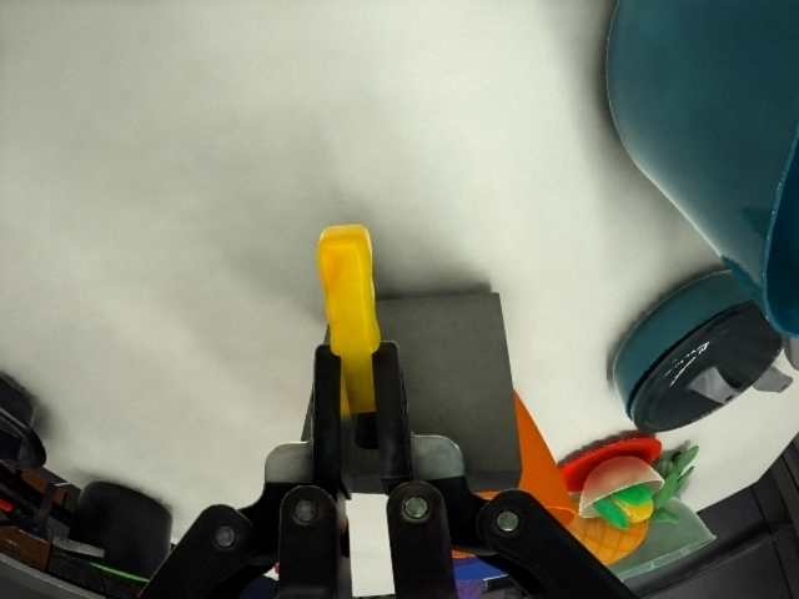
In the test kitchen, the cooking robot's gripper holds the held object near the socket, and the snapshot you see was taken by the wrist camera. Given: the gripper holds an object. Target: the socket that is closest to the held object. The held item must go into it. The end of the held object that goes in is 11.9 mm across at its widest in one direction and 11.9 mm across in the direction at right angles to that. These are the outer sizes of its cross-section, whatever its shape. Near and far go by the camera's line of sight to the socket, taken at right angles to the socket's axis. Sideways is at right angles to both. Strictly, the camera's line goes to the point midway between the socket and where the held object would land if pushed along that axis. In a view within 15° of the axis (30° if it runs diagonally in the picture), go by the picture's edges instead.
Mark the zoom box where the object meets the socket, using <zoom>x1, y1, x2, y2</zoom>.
<zoom>230, 260, 460, 490</zoom>
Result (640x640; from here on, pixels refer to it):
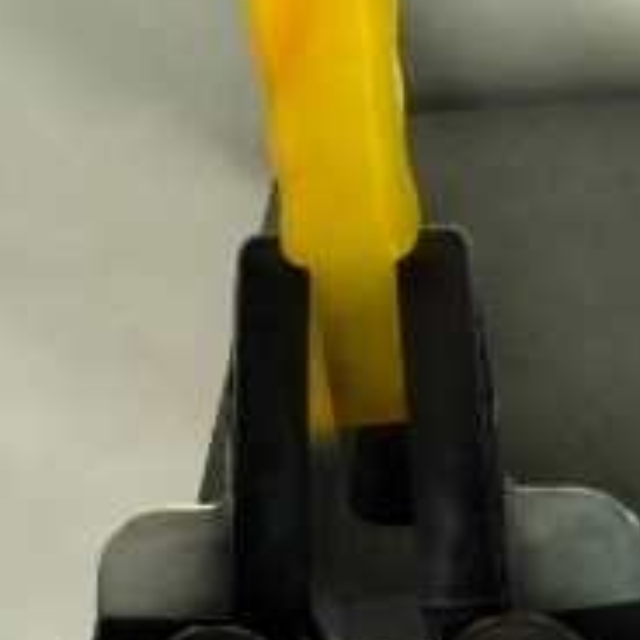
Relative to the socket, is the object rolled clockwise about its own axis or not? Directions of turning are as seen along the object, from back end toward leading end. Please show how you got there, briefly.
Across its leading end, its midline runs from (323, 398) to (424, 393)
Matched to the socket, that would run from (324, 393) to (424, 398)
So it's rolled about 8° counterclockwise
So: no
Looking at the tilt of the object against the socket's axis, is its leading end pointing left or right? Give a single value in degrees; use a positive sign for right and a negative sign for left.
-10
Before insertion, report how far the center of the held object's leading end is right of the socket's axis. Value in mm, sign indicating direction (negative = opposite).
-2.1
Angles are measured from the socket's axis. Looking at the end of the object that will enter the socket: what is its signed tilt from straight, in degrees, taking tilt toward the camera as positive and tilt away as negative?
10°
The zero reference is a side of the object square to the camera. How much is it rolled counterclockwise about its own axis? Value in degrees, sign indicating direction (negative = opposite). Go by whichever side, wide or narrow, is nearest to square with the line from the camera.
-6
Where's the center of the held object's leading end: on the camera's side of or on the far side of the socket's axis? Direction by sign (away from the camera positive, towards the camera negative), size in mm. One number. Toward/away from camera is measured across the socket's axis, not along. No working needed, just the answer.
+3.1
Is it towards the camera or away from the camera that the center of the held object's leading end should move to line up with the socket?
towards
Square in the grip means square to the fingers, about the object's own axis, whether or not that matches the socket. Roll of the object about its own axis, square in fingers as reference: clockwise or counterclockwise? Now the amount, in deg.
1° clockwise
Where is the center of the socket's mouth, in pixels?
(420, 463)
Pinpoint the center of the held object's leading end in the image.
(374, 396)
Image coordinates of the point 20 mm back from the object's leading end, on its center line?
(354, 247)
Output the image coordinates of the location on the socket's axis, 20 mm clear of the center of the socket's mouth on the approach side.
(383, 364)
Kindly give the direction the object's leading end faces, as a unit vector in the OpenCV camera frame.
[0.04, 0.87, 0.50]
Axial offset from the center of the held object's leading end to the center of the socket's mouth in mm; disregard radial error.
11.1 mm
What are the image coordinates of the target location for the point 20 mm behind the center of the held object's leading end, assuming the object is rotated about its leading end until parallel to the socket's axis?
(328, 280)
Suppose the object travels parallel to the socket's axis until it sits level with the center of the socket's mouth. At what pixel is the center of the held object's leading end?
(395, 448)
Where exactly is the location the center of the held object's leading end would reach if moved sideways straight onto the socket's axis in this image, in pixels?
(401, 411)
